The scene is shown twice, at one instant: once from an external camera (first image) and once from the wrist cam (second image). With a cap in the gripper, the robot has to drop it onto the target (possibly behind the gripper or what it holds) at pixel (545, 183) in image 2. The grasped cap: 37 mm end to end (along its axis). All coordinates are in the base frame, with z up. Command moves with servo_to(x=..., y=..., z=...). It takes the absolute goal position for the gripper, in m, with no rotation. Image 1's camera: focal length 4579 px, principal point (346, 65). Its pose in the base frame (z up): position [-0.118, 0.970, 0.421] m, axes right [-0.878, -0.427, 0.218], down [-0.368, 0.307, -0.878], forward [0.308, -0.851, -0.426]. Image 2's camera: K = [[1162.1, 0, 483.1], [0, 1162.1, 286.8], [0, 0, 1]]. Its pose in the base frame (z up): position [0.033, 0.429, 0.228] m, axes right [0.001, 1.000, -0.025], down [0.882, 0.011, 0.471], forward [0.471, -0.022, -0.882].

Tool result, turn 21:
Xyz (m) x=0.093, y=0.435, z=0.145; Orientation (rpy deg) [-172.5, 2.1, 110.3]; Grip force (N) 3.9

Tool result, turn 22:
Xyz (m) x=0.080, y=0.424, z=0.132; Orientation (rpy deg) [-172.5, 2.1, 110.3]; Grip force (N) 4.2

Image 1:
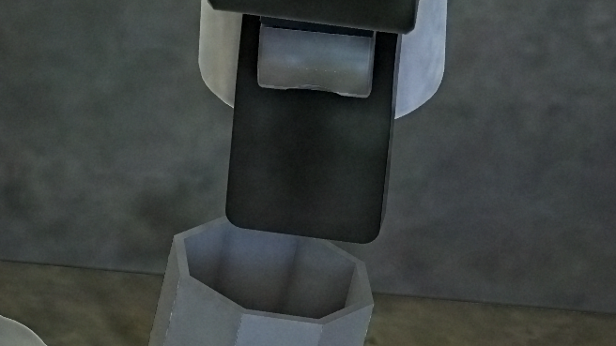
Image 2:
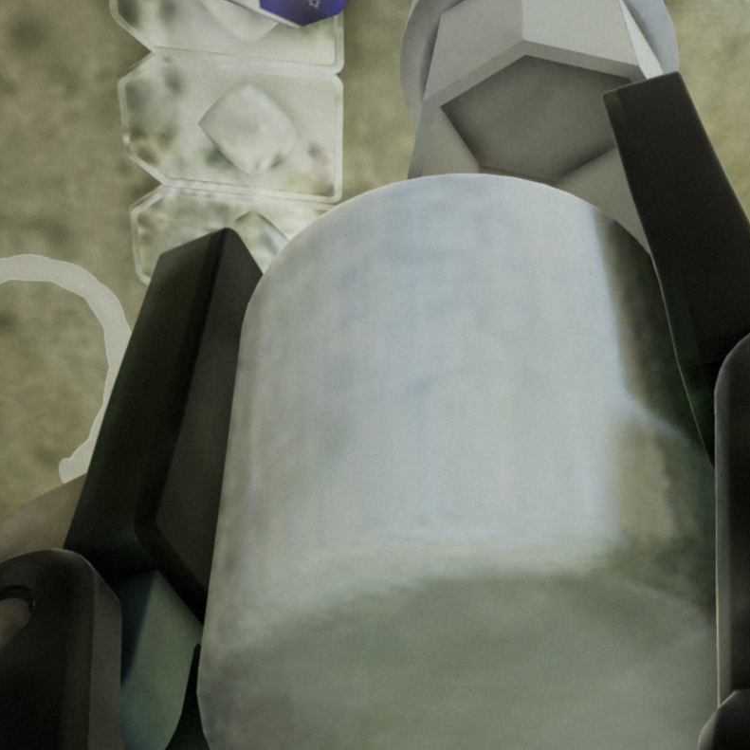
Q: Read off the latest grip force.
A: 4.2 N
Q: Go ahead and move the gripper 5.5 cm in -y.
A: servo_to(x=0.080, y=0.369, z=0.132)
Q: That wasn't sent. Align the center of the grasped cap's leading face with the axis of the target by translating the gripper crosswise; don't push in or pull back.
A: servo_to(x=0.077, y=0.432, z=0.132)
